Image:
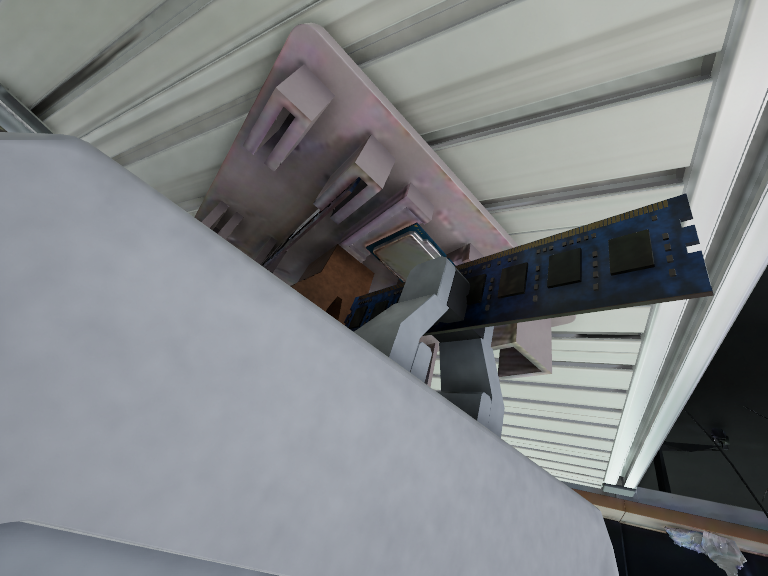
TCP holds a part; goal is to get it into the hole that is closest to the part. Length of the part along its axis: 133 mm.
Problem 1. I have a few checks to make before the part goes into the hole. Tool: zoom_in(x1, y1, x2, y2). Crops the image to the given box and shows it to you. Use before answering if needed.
zoom_in(300, 150, 580, 430)
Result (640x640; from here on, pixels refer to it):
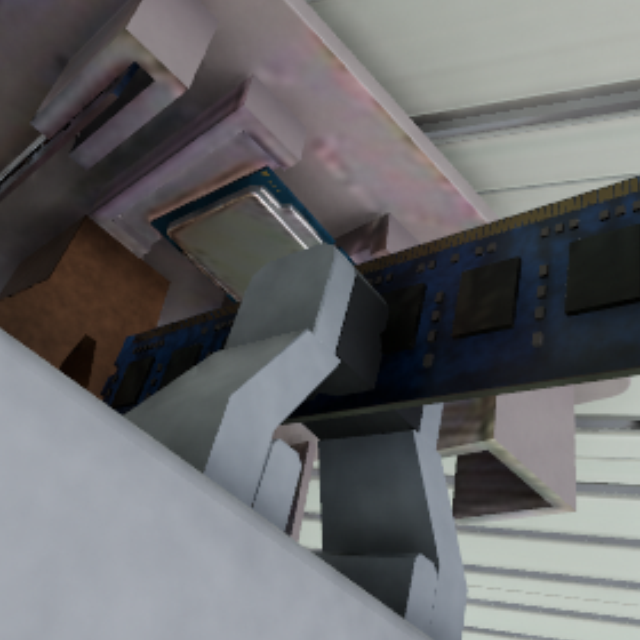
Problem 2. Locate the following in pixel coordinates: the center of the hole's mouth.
(65, 394)
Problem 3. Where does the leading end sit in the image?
(103, 392)
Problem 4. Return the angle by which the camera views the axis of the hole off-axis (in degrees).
35°
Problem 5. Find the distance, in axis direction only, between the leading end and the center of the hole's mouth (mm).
19.5 mm
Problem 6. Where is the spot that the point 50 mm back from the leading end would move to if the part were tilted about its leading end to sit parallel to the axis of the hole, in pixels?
(263, 327)
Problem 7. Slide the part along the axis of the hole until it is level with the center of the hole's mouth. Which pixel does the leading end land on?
(58, 411)
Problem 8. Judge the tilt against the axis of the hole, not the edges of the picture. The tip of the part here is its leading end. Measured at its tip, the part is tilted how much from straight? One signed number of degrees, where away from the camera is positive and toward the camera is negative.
+2°
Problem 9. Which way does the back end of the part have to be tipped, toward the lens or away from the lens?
Away from the lens
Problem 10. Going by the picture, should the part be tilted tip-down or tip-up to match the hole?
tip-down
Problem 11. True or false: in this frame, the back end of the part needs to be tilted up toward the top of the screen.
True
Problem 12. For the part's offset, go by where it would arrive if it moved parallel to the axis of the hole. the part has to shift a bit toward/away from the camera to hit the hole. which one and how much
away, 3.8 mm
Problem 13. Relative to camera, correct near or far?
Far
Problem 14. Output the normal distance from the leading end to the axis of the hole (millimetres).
4.8 mm
